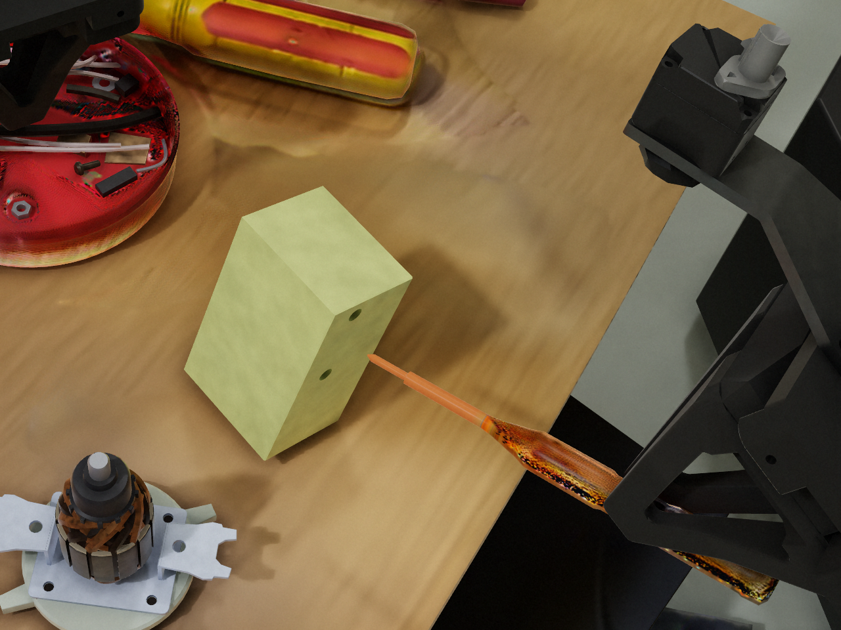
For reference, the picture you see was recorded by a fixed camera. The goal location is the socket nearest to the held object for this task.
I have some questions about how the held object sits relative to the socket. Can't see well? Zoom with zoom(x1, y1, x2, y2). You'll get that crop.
zoom(310, 290, 460, 440)
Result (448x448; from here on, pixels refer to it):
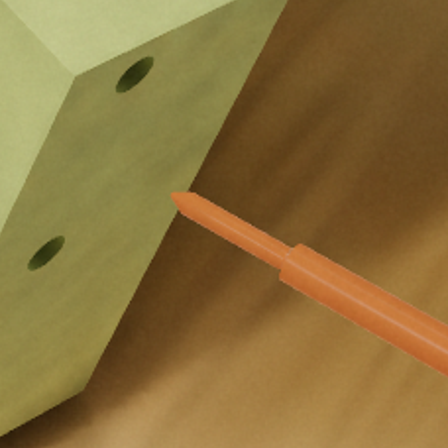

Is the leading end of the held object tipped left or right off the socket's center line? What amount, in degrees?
16.0 degrees left

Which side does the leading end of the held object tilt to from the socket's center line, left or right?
left

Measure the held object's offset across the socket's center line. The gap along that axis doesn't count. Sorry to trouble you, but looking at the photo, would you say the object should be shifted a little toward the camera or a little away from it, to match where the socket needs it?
toward

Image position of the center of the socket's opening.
[134, 74]

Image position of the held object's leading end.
[172, 194]

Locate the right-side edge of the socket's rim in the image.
[153, 57]

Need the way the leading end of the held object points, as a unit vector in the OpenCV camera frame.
[-0.84, -0.47, 0.28]

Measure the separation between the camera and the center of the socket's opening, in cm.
43.0 cm

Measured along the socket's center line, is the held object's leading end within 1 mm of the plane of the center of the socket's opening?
no

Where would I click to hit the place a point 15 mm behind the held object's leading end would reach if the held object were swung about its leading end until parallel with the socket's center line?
[265, 293]

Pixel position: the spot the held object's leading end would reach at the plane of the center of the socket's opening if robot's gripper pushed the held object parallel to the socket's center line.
[102, 120]
